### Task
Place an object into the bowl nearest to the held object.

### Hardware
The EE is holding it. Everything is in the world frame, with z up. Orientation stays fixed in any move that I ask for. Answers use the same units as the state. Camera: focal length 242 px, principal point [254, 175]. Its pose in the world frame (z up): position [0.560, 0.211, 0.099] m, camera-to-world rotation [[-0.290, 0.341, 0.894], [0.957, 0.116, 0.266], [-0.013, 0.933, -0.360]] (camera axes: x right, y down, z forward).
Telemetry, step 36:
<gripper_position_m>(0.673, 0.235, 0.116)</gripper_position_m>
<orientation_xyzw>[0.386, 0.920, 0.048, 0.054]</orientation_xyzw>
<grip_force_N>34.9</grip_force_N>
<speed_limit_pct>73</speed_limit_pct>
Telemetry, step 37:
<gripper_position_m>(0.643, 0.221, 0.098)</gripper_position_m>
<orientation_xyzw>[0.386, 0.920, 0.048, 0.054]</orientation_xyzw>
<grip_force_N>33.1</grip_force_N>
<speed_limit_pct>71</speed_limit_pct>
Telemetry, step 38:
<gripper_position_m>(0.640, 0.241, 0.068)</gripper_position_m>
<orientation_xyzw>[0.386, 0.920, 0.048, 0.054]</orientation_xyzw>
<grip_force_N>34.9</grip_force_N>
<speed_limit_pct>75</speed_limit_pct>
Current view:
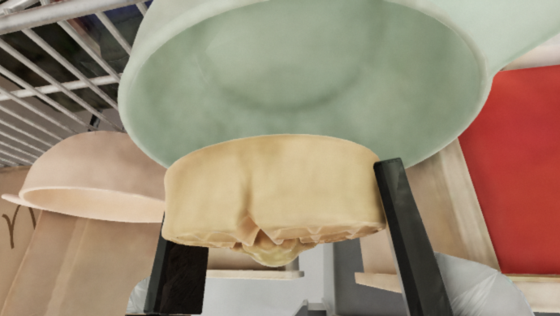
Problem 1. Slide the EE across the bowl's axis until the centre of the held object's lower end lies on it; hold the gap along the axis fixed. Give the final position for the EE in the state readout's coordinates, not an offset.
(0.639, 0.248, 0.068)
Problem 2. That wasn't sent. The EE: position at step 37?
(0.643, 0.221, 0.098)
